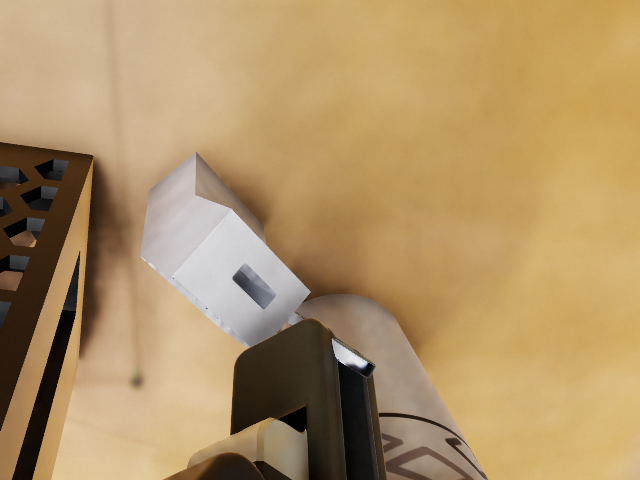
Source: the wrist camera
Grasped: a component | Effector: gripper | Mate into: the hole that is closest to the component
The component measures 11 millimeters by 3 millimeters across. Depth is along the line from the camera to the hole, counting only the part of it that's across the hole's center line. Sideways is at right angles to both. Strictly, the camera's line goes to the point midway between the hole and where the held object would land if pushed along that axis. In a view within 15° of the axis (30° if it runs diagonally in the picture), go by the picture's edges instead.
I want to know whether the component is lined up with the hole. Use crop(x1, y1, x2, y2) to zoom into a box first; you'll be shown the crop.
crop(180, 230, 410, 460)
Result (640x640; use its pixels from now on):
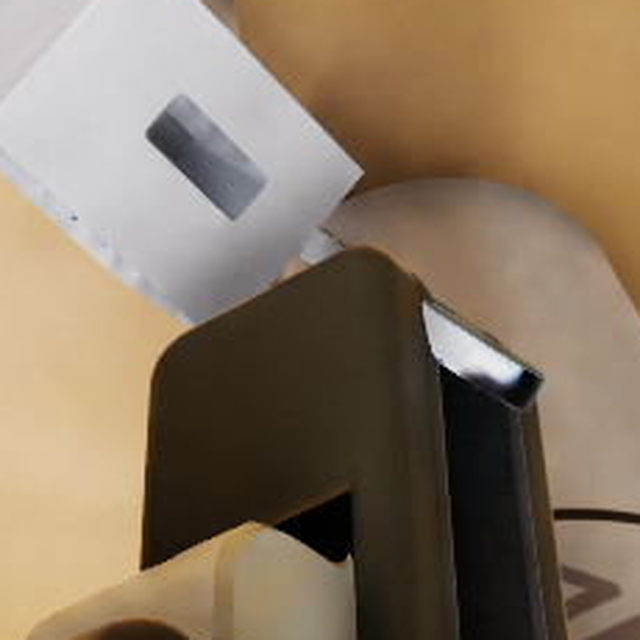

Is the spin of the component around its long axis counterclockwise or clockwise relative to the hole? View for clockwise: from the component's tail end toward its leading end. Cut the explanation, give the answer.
Counterclockwise

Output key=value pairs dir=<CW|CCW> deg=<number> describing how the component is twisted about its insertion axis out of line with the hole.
dir=CCW deg=11

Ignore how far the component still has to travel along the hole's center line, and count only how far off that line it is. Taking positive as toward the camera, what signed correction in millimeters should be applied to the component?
-2.1 mm

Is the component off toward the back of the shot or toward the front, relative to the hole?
Toward the front

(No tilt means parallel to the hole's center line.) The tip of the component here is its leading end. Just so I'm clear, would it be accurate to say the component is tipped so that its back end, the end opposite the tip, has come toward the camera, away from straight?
No

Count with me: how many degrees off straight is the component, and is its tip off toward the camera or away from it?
4 degrees, toward the camera.

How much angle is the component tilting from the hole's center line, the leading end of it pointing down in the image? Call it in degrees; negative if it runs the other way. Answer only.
-4

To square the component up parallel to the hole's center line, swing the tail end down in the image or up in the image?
Up

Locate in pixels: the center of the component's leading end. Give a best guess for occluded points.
[331, 252]

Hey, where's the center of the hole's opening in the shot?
[207, 157]

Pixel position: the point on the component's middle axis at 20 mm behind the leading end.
[479, 358]

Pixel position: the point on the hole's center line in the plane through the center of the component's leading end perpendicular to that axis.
[361, 241]

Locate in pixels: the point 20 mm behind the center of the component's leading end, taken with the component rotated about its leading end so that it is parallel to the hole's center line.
[477, 335]

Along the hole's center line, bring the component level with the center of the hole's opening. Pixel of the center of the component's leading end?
[179, 166]
